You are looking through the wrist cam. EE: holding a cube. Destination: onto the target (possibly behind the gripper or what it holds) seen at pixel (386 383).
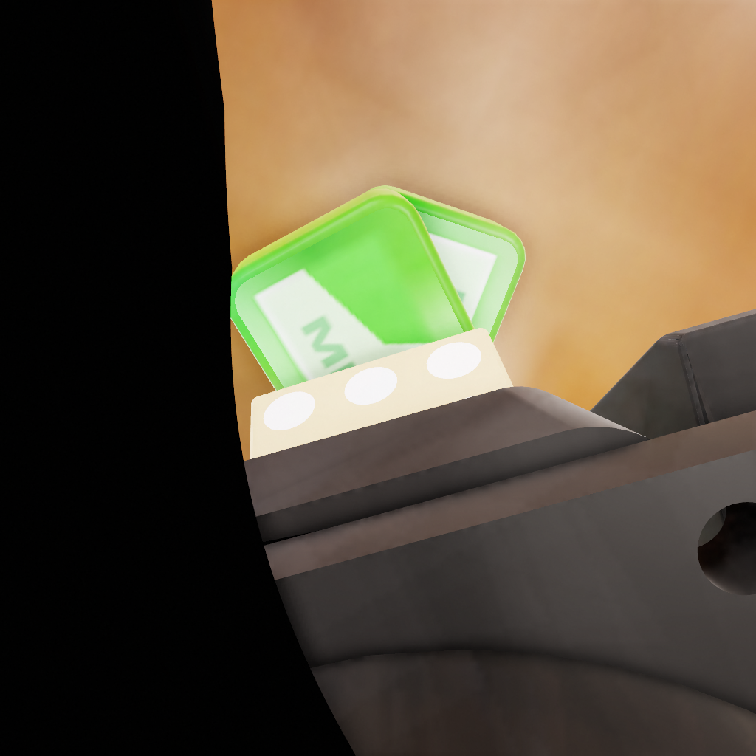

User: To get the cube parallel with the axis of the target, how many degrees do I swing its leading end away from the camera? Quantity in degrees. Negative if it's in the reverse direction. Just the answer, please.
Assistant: +17.9
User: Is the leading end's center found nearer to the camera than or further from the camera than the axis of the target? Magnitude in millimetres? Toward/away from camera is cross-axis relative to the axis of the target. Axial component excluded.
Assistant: further, 11.7 mm
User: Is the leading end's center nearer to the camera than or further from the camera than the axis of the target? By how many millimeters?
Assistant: further, 11.7 mm
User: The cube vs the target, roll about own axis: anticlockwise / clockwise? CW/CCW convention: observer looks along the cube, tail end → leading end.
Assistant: clockwise
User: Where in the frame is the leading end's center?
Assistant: [396, 443]
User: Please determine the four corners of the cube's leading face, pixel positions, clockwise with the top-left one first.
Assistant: [249, 395], [484, 323], [519, 482], [326, 538]
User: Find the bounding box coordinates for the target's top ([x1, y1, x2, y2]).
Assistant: [211, 185, 538, 546]
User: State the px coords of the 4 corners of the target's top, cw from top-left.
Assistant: [211, 288], [402, 185], [538, 465], [372, 546]
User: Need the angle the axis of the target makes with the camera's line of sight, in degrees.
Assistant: 21.4°
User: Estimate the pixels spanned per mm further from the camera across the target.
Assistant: 3.7
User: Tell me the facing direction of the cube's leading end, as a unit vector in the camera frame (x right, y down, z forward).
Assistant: [-0.13, -0.61, 0.78]
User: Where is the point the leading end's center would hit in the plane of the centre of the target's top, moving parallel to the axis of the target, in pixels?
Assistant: [392, 424]
